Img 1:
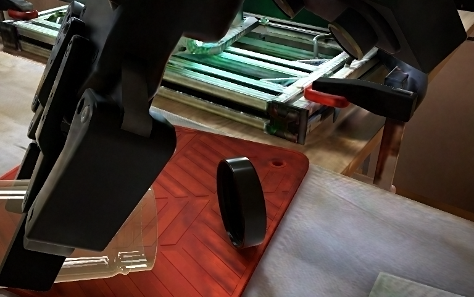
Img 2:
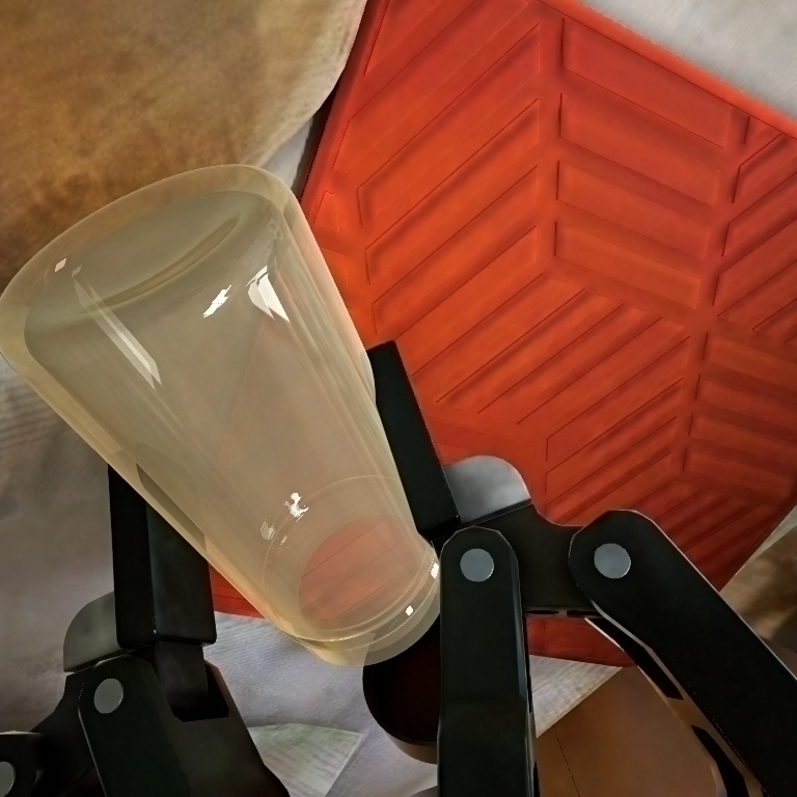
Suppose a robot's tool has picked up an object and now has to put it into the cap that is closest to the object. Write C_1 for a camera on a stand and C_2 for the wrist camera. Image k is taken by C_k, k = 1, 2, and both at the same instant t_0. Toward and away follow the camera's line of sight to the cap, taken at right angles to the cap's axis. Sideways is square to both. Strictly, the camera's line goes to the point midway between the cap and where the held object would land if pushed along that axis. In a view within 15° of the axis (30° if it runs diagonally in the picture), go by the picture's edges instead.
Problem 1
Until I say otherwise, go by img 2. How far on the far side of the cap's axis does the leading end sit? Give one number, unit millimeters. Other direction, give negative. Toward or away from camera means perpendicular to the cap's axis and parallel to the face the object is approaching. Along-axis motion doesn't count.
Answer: -0.2
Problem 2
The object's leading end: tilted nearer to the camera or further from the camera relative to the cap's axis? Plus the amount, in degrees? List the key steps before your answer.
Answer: If it were straight, the object would be seen about 44° from end-on
It's seen about 35° from end-on
Its back end leans 44 - 35 = 9° nearer to the camera, so its leading end points further from the camera
So: 9° further
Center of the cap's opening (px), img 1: [229, 204]
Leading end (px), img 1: [148, 224]
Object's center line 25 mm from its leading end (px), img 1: [96, 227]
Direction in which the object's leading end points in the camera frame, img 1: [0.93, 0.00, 0.37]
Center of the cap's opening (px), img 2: [438, 659]
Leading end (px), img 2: [367, 578]
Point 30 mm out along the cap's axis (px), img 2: [406, 600]
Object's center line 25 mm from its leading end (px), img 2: [332, 527]
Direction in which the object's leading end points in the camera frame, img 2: [0.29, 0.68, 0.67]
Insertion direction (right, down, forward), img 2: [0.33, 0.78, 0.53]
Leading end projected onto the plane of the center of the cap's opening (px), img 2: [421, 671]
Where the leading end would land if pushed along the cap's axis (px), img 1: [233, 207]
